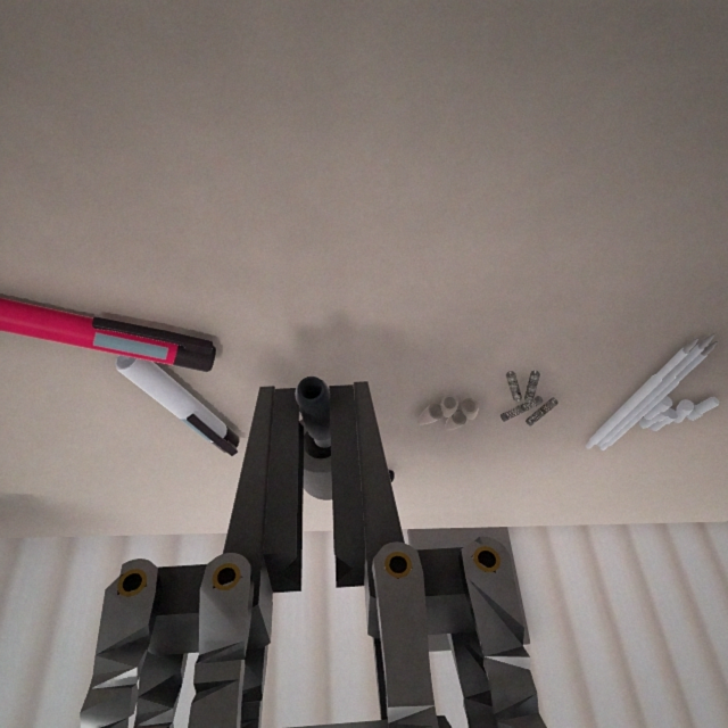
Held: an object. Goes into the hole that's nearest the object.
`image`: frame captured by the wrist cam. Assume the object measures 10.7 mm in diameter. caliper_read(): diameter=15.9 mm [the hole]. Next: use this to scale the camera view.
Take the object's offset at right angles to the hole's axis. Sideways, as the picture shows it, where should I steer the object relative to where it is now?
Further left
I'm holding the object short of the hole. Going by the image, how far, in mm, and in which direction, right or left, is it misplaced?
2 mm, right
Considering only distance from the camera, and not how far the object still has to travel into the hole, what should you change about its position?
Move it farther from the camera
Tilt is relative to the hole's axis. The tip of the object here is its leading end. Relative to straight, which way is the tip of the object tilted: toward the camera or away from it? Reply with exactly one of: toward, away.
away
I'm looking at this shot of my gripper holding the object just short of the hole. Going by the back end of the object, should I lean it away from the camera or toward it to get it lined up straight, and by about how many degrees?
Away from the camera, 9°
